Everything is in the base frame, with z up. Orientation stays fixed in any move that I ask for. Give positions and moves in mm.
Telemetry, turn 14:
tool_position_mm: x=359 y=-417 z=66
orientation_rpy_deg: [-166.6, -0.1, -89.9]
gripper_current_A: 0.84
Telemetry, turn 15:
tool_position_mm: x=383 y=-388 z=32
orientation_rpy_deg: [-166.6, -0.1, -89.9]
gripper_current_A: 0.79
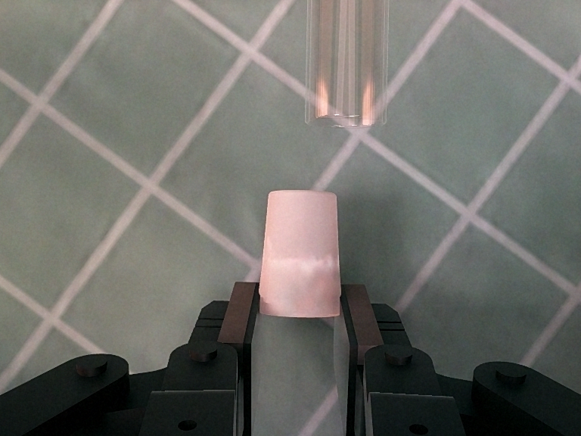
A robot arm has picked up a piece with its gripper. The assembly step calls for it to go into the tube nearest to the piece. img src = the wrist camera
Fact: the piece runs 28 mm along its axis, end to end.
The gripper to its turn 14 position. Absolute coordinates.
x=359 y=-417 z=66
